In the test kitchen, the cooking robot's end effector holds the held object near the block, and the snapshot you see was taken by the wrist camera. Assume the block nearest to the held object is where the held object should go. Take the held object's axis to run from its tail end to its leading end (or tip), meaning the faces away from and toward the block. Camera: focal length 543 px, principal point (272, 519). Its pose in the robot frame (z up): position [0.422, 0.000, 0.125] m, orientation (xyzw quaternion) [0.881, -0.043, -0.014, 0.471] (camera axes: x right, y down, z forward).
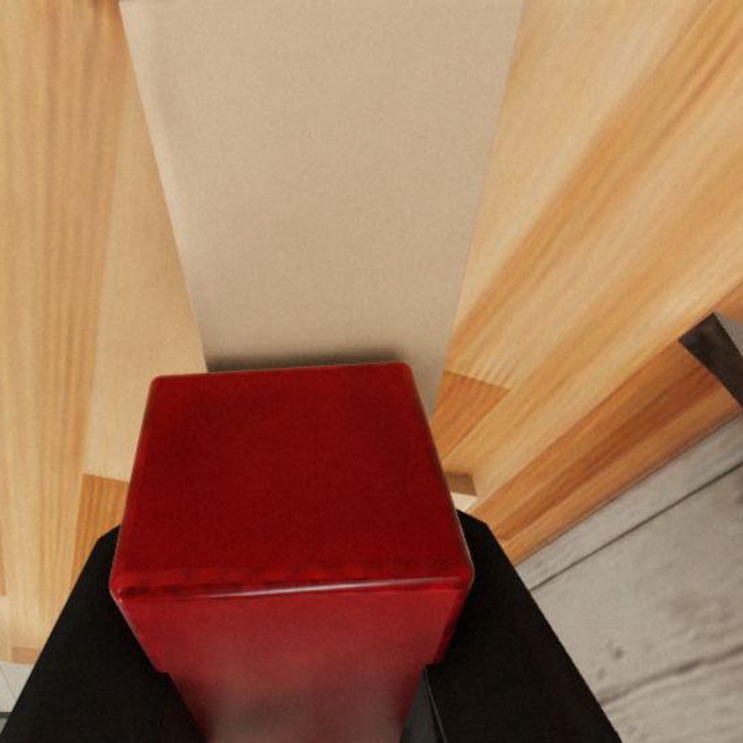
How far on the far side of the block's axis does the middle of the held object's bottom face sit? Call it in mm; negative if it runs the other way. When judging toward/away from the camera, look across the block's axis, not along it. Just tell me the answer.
31.0

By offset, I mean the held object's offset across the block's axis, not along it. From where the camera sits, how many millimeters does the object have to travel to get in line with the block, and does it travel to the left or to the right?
6.1 mm, to the right

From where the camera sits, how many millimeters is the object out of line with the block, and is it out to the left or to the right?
6.1 mm, to the left
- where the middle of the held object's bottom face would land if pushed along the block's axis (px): (290, 500)

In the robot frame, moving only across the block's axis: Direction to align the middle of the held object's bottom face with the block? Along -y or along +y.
+y

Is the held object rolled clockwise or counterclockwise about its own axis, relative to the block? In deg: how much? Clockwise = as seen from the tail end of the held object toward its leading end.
clockwise, 1 deg

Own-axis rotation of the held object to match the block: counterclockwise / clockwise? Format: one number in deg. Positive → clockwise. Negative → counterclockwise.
-1

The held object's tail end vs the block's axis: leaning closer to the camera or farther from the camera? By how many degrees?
closer, 5 deg

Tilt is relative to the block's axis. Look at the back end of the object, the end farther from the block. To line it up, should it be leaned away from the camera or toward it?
Away

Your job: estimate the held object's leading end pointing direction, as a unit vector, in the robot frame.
[0.00, -0.09, -1.00]
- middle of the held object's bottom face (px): (292, 526)

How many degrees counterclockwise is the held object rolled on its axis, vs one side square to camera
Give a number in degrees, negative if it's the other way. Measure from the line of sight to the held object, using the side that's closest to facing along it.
2
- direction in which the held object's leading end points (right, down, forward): [-0.01, -0.78, 0.63]
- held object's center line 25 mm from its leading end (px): (297, 680)
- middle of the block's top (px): (325, 338)
